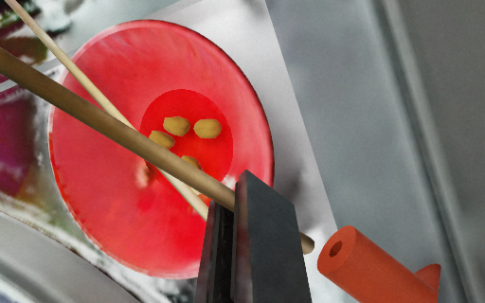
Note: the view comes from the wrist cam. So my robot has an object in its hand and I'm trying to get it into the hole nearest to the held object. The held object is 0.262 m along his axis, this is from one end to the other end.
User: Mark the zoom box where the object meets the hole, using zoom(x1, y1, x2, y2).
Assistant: zoom(270, 203, 370, 303)
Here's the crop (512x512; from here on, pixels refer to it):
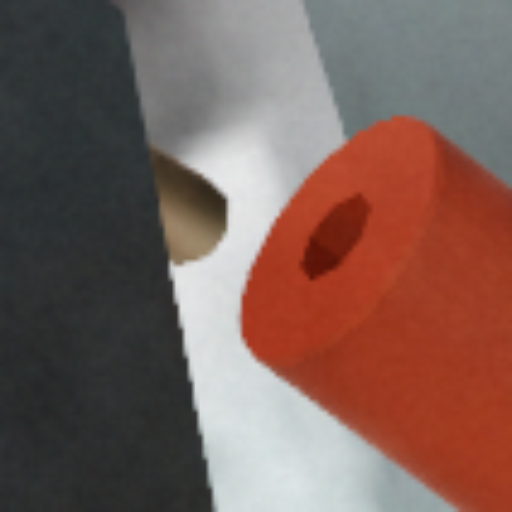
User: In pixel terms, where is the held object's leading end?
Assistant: (205, 230)
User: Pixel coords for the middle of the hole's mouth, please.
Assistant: (335, 236)
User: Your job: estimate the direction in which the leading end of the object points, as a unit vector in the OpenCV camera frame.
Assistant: [0.74, 0.50, 0.46]
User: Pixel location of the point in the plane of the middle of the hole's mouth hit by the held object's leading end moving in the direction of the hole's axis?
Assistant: (310, 308)
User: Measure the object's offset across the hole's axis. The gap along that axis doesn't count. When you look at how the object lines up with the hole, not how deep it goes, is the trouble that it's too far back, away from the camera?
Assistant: No
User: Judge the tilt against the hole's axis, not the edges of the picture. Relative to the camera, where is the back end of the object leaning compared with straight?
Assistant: Toward the camera
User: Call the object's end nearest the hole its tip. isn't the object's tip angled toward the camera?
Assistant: no
